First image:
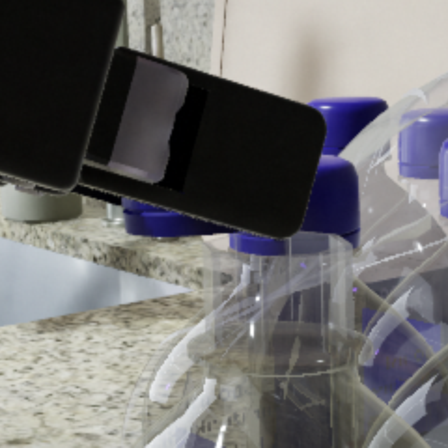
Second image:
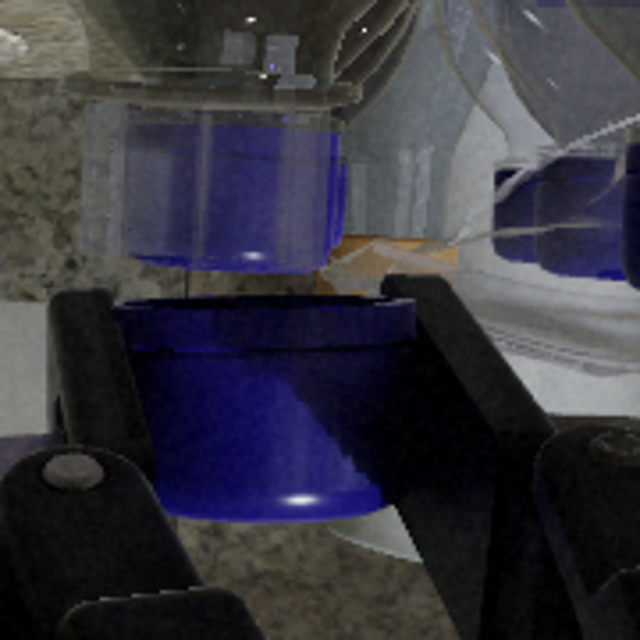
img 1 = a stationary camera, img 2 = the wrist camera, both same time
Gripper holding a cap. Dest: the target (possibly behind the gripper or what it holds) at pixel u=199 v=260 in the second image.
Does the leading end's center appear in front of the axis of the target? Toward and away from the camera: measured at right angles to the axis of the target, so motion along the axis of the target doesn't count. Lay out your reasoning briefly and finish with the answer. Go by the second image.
The second image: leading end at [257, 301], target at [199, 260]
The first image: leading end at [214, 223], target at [275, 243]
Let g be the gap along the axis, d the offset away from the second image's camera, and s the offset to the right in the second image
s ≈ 6.1 mm
In the second image it looks 3.8 mm out along the axis: 1.0 g - 0.04 d = 3.8
In the first image it looks -10.4 mm across the axis (right is positive): 0.83 d - 0.56 s = -10.4
Solving: g = 3.5 mm, d = -8.4 mm
Answer: Yes
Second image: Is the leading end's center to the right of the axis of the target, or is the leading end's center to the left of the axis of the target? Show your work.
Leading end at [257, 301], target at [199, 260]
Gap along the axis ≈ 3.5 mm
Pushed straight on, it lands at [259, 266]
Its miss has a component of 60.2 px to the right
Scale that way ≈ 9.83 px/mm
Offset = 60.2 / 9.83 = 6.1 mm
Answer: Right
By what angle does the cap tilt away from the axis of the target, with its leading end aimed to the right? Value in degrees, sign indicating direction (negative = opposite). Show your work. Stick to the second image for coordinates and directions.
Leading end at [257, 301]
20 mm back along its center line: [262, 501]
If it were straight, that would be at [246, 500]
The difference has a component of 15.5 px to the right
At about 10.15 px/mm, that's 15.5 / 10.15 = 1.5 mm
Its tail end leans asin(1.5 / 20) = 4° that way, so its leading end points to the left
Answer: -4
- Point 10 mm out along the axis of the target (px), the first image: [274, 185]
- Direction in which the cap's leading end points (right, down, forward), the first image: [0.09, 0.99, 0.05]
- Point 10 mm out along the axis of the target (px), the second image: [194, 354]
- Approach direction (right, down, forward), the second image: [0.05, -1.00, -0.01]
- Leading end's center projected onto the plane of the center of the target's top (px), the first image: [215, 244]
